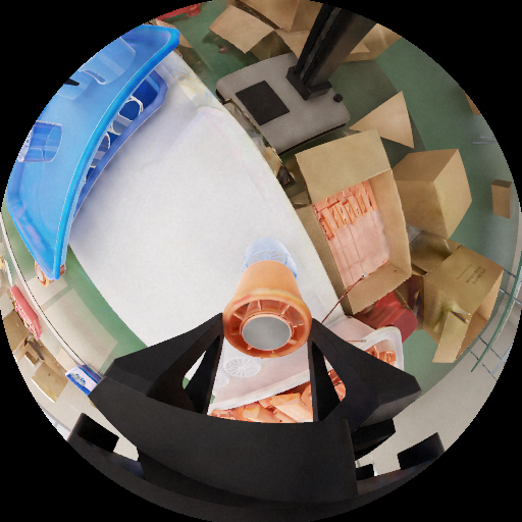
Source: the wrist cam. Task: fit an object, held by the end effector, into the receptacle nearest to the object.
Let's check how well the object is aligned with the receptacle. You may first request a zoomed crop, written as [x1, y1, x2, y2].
[180, 200, 340, 360]
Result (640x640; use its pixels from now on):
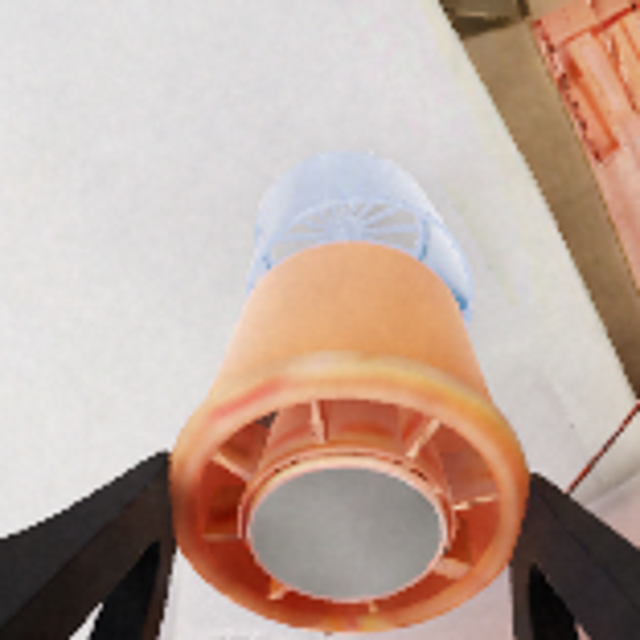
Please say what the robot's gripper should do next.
Swing the object's back end 6° to the right, pivoting on its leading end. Move the object 3.9 mm to the right and 1.1 mm away from the viewer. Then guide it straight in.
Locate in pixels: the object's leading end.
(351, 345)
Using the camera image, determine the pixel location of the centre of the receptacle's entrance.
(360, 307)
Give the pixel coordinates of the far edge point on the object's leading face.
(370, 434)
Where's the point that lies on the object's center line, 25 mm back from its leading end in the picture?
(349, 411)
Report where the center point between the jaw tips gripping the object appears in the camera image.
(348, 496)
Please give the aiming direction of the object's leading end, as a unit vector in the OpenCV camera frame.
[0.04, -0.38, 0.93]
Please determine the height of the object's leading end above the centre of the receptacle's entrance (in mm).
19.8
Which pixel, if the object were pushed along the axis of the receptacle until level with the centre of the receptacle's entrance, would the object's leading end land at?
(344, 306)
